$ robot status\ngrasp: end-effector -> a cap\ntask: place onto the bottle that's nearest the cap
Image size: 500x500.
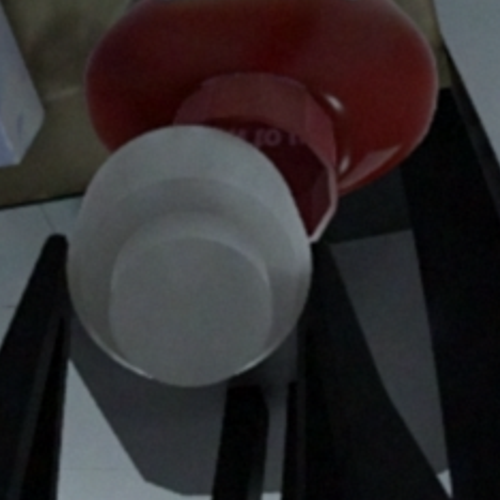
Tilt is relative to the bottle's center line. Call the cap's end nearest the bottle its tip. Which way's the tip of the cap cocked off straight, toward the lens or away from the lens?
Away
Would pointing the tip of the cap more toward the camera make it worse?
No
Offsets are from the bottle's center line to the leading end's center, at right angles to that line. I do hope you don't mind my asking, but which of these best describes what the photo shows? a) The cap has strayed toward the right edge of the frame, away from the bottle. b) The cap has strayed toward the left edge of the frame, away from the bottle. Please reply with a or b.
b
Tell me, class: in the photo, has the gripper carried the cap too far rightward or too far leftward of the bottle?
It has carried it too far leftward.
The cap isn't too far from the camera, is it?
Yes, it is.
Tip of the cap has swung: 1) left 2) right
1
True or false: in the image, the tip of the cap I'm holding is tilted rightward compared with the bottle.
False
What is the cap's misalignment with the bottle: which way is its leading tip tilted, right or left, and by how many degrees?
Left, 6 degrees
